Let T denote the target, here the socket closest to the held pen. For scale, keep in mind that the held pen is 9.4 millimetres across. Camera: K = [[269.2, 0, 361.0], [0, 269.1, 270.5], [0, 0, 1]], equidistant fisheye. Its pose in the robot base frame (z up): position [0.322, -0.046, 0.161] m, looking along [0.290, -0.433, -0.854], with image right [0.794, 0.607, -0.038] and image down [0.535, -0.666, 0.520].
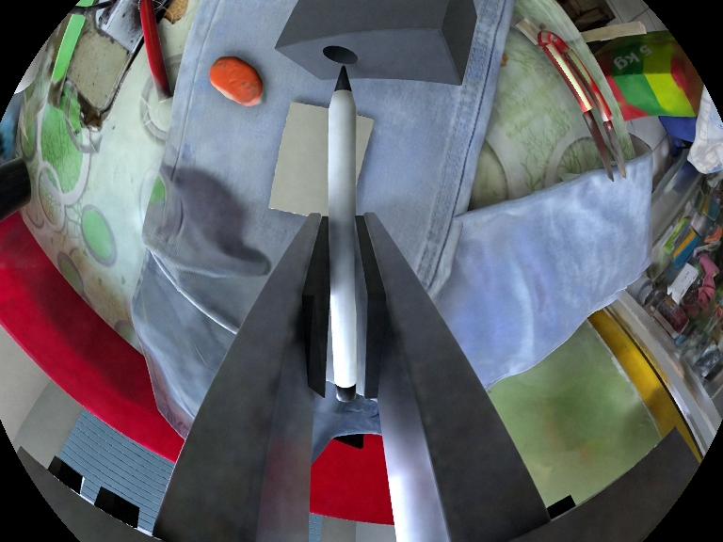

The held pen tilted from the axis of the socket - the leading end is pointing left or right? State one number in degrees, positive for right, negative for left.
-15.9
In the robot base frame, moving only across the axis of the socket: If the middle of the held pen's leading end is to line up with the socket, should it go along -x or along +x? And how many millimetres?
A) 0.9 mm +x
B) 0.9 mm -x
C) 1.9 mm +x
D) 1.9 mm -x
D
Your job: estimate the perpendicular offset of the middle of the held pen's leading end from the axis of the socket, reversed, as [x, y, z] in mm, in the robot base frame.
[-1.9, 0.5, 3.8]
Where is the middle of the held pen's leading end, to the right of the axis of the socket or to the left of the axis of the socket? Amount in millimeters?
2.3 mm right
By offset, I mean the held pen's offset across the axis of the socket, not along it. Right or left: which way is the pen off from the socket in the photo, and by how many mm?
Right, 2.3 mm
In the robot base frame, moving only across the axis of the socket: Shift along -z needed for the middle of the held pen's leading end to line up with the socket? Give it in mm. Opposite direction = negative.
-3.8
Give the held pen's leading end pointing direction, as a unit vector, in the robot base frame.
[-0.59, 0.76, -0.26]
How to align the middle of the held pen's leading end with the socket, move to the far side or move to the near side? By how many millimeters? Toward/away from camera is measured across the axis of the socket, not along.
3.6 mm to the near side
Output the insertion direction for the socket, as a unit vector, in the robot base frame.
[-0.35, 0.89, -0.29]
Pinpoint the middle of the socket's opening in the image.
[340, 55]
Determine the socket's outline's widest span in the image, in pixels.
36
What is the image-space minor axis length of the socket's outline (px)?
16
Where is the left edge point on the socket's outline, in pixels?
[322, 50]
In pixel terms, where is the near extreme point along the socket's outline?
[343, 47]
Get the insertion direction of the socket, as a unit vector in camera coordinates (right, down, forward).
[0.28, -0.93, -0.24]
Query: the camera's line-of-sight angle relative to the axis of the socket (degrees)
61.3
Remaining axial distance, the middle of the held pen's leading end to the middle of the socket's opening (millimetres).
1.6 mm
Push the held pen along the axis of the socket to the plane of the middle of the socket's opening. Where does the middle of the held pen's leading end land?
[344, 61]
